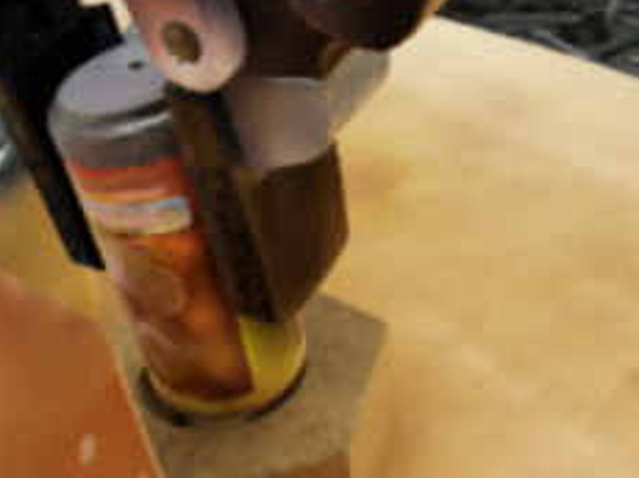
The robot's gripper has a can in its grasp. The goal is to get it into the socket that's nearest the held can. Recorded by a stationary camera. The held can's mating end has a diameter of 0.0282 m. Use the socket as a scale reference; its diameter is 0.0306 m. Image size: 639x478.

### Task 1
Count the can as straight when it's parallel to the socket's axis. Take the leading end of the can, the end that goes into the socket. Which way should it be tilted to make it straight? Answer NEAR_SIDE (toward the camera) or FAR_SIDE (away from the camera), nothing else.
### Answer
NEAR_SIDE

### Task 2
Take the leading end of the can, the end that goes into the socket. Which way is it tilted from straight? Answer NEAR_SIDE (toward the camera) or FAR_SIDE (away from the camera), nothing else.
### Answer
FAR_SIDE

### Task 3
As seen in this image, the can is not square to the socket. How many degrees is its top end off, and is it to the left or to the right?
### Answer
3 degrees, to the left

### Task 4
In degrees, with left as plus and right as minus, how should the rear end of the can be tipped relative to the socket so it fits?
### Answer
-3°

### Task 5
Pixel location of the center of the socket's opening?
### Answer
x=221, y=368

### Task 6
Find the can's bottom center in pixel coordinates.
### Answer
x=229, y=361

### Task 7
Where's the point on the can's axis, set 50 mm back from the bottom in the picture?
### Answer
x=140, y=110

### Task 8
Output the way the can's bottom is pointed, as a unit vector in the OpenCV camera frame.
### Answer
[0.32, 0.75, 0.58]

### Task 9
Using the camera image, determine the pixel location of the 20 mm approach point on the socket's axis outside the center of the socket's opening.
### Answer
x=195, y=275

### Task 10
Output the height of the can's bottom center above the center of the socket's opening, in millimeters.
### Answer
1.2 mm

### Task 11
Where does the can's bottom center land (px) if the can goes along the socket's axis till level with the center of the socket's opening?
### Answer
x=231, y=366
